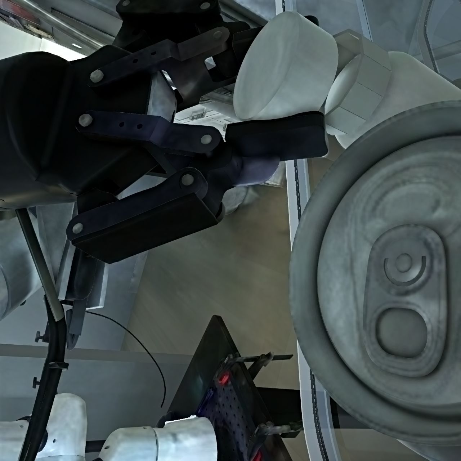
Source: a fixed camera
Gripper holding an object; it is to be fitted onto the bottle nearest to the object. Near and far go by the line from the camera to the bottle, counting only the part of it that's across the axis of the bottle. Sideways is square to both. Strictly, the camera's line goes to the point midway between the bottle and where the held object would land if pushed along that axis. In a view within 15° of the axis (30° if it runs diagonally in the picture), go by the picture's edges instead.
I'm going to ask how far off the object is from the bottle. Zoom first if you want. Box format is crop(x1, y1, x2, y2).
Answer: crop(220, 0, 460, 240)
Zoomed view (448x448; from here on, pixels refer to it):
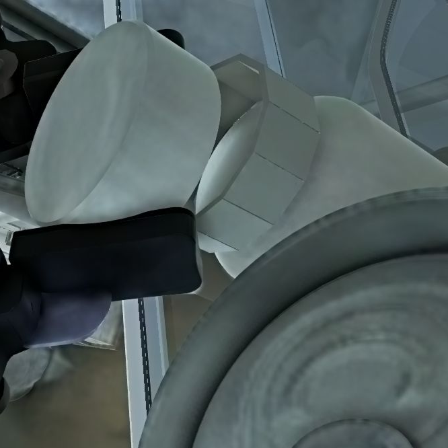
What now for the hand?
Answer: Move the object 8.1 mm up in the image and 4.4 mm towards the camera. Then push it straight on.
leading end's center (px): [145, 162]
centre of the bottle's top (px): [198, 144]
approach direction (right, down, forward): [0.86, 0.22, 0.46]
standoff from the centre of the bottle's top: 7.0 mm
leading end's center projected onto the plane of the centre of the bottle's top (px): [169, 175]
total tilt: 2°
